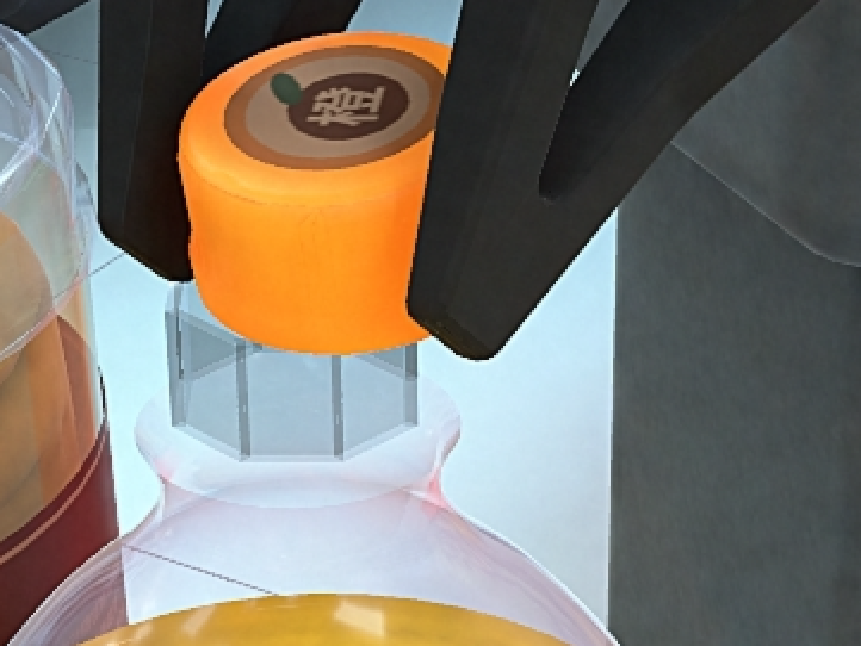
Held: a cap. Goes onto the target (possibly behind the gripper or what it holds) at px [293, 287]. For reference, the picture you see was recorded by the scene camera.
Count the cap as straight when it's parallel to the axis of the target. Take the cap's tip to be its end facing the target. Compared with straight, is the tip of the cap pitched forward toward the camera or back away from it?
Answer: The tip is pitched back away from the camera.
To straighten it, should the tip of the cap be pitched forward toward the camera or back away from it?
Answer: The tip should be pitched forward toward the camera.
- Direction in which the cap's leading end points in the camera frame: [0.10, 0.74, 0.67]
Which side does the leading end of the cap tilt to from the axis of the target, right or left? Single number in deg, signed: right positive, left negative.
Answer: 6
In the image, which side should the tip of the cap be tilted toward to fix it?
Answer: Left
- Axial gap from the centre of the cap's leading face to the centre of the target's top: 7.3 mm
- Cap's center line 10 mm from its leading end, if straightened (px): (357, 157)
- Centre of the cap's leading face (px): (360, 254)
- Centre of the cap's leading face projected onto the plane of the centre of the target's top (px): (362, 323)
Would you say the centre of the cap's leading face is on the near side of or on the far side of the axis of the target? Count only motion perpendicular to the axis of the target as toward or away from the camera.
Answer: Near side
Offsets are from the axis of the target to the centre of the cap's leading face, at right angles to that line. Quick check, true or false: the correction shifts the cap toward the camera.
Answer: False
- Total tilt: 11°
